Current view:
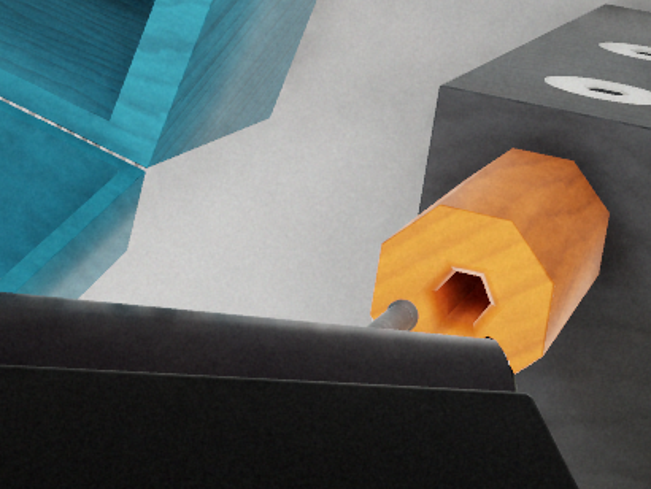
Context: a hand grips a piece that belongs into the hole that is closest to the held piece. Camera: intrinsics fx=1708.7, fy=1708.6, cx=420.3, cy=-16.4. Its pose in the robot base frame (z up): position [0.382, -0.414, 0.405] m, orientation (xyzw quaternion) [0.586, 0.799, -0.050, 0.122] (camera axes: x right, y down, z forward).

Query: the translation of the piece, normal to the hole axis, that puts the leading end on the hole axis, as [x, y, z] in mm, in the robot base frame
[4.1, 1.6, 0.0]
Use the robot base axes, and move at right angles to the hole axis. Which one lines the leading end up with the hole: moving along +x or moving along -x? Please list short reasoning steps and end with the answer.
Move right ≈ 0.3 mm, along [-0.29, 0.96, 0.00]
Move down in the image ≈ 4.4 mm, along [0.96, 0.29, 0.00]
x: 0.3 × -0.29 + 4.4 × 0.96 = 4.1 mm
Answer: +x
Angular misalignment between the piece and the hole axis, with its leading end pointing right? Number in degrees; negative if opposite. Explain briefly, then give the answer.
Leading end at (407, 311)
10 mm back along its center line: (376, 337)
If it were straight, that would be at (381, 336)
The difference has a component of 5.5 px left
At about 9.4 px/mm, that's 5.5 / 9.4 = 0.6 mm
Its rear end leans asin(0.6 / 10) = 3° that way, so its leading end points right
Answer: 3
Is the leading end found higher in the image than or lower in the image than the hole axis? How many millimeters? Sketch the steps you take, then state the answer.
Leading end at (407, 311), hole at (460, 300)
Gap along the axis ≈ 23.4 mm
Pushed straight in, it lands at (457, 263)
Its miss has a component of 36.0 px up in the image
Scale that way ≈ 8.13 px/mm
Offset = 36.0 / 8.13 = 4.4 mm
Answer: 4.4 mm higher
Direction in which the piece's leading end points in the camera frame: [0.31, -0.08, 0.95]
